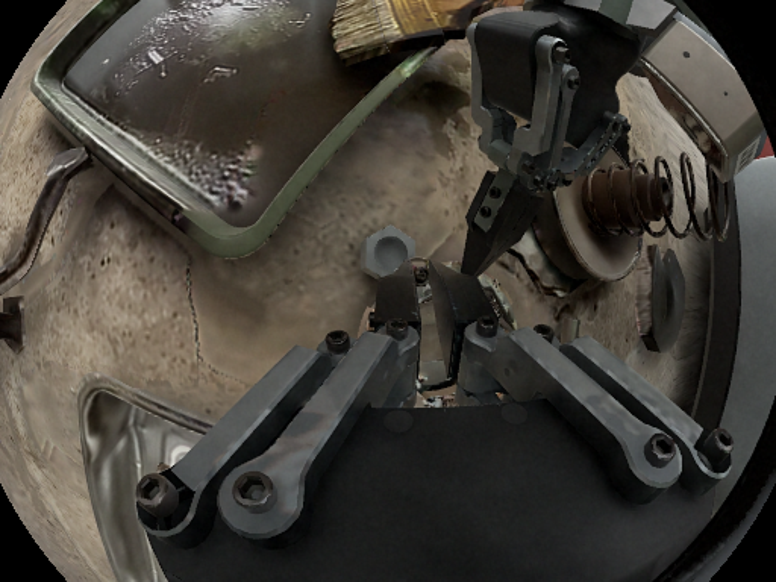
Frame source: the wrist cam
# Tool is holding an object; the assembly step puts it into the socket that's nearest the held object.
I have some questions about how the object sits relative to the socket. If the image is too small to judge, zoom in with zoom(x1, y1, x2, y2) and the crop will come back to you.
zoom(350, 170, 510, 330)
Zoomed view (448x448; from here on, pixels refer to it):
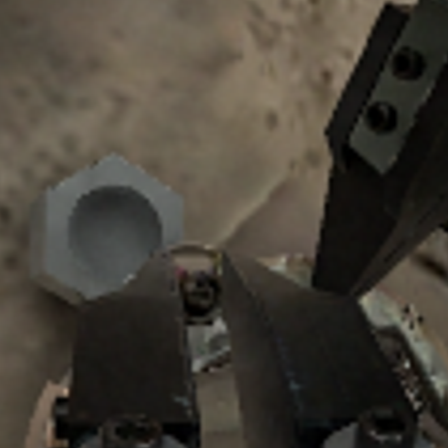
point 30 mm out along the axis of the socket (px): (163, 213)
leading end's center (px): (187, 283)
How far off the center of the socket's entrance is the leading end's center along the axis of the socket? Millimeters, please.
Unclear from this far: about 10 to 28 mm. A closer look would settle it.
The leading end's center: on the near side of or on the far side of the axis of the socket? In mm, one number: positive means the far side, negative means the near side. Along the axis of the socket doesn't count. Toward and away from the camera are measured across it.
3.7
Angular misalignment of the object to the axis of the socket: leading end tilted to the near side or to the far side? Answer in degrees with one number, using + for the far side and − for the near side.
15
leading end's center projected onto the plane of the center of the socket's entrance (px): (148, 288)
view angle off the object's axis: 19°
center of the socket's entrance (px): (115, 233)
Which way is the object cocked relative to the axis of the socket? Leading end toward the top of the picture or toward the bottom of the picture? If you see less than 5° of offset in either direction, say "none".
up
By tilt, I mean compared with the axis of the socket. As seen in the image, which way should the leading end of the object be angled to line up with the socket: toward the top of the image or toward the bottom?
bottom
